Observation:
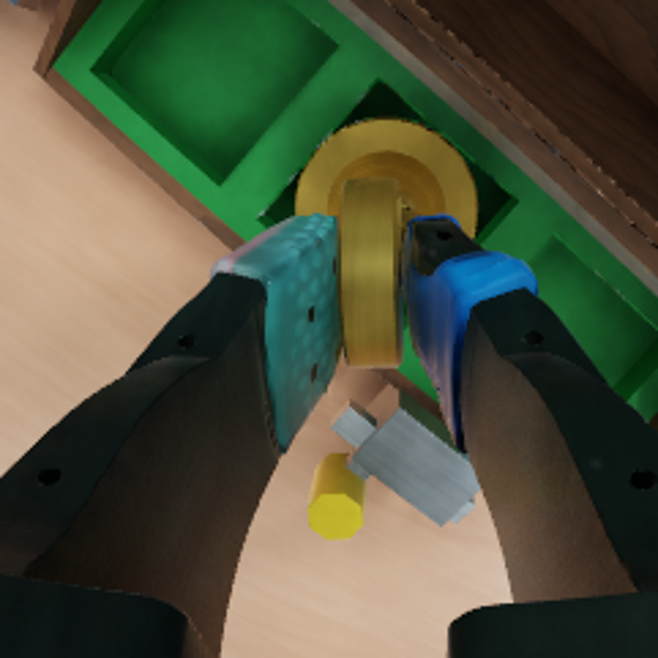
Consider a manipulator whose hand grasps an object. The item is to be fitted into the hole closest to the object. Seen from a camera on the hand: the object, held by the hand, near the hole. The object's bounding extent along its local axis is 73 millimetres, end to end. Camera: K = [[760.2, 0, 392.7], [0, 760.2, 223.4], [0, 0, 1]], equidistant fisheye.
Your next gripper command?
Swing the object's tail end 4° toward the top of the picture, pivoting on its leading end. Then slide it straight in.
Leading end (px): x=387, y=205
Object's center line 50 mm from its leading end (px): x=376, y=258
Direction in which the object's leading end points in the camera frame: [0.03, -0.19, 0.98]
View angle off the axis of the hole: 6°
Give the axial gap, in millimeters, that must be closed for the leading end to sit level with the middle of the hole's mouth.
Unclear from nearly end-on: about 0 to 6 mm. A look from the side would settle it.
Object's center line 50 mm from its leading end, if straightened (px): x=384, y=235
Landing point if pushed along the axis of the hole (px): x=387, y=204
